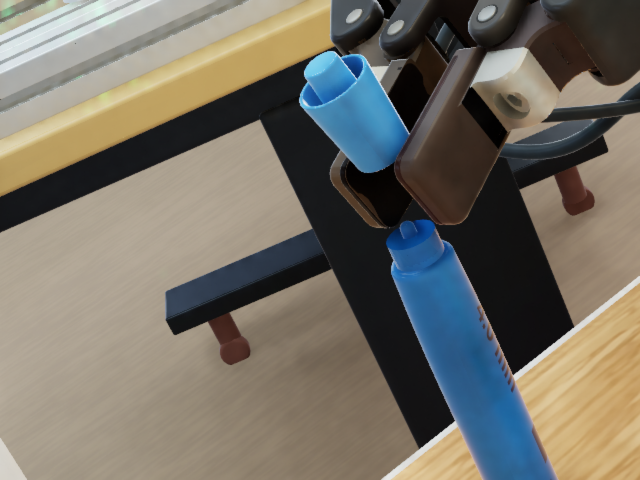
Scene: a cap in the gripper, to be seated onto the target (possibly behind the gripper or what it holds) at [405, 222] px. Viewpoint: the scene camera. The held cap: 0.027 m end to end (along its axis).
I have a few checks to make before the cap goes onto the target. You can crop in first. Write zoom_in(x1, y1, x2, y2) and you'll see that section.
zoom_in(250, 60, 490, 300)
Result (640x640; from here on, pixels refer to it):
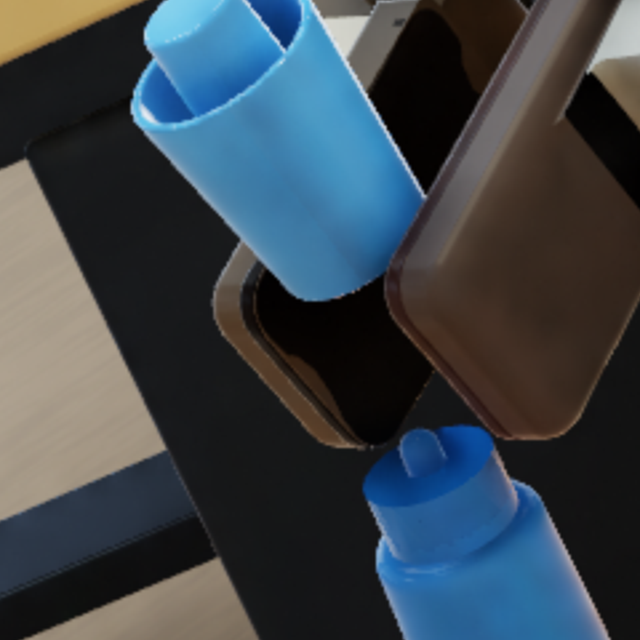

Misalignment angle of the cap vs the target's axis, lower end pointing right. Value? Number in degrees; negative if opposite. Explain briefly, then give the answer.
Lower end at (357, 243)
20 mm back along its center line: (233, 74)
If it were straight, that would be at (269, 44)
The difference has a component of 44.4 px left
At about 11.97 px/mm, that's 44.4 / 11.97 = 3.7 mm
Its top leans asin(3.7 / 20) = 11° that way, so its lower end points right
Final answer: 11

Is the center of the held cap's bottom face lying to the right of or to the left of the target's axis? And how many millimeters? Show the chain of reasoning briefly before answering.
Lower end at (357, 243), target at (413, 434)
Gap along the axis ≈ 19.3 mm
Pushed straight on, it lands at (438, 425)
Its miss has a component of 26.1 px right
Scale that way ≈ 11.35 px/mm
Offset = 26.1 / 11.35 = 2.3 mm
Final answer: 2.3 mm right

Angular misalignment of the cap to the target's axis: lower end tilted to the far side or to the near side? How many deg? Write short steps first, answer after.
If it were straight, the cap would be seen about 66° from end-on
It's seen about 61° from end-on
Its top leans 66 - 61 = 5° to the near side, so its lower end points to the far side
Final answer: 5° to the far side
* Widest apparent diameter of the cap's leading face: 168 px
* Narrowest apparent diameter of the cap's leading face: 81 px
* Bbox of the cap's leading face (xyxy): [285, 184, 430, 303]
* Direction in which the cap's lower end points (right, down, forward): [0.54, 0.68, 0.50]
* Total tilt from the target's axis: 12°
